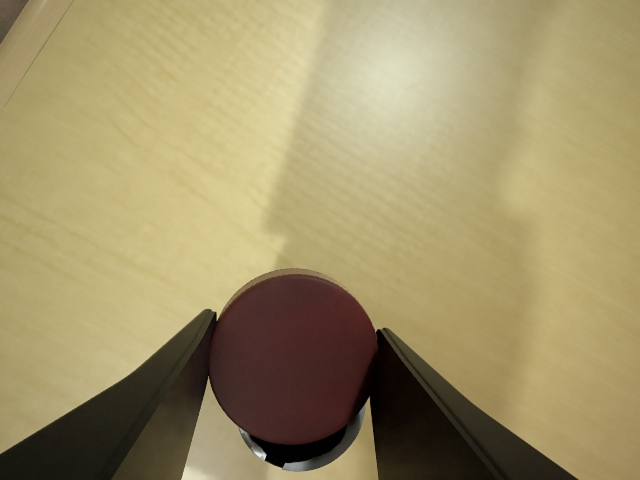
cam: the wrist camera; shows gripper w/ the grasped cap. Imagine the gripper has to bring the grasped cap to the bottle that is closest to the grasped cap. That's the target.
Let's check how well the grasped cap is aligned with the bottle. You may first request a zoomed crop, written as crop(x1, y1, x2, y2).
crop(80, 110, 450, 480)
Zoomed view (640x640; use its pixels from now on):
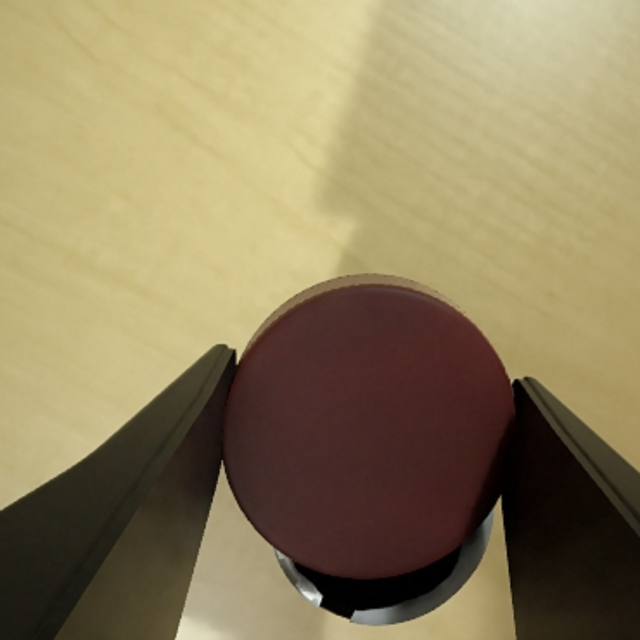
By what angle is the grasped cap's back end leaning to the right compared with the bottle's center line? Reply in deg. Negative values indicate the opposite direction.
0
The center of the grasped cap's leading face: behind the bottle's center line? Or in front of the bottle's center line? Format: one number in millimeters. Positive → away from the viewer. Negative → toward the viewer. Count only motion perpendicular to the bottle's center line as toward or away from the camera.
-18
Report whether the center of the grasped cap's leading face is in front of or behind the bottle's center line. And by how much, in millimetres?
in front, 18 mm
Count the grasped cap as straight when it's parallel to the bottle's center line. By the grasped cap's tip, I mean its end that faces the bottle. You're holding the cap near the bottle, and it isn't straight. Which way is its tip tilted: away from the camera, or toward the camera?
toward
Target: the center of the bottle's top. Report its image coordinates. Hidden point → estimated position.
(383, 510)
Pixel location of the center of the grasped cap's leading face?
(368, 409)
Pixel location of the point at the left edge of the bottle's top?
(268, 532)
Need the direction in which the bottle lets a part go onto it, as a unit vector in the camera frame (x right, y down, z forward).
[-0.10, 0.03, 0.99]
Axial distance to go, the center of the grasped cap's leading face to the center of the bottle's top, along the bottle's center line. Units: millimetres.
8 mm
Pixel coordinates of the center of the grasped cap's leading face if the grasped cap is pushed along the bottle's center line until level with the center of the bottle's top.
(366, 398)
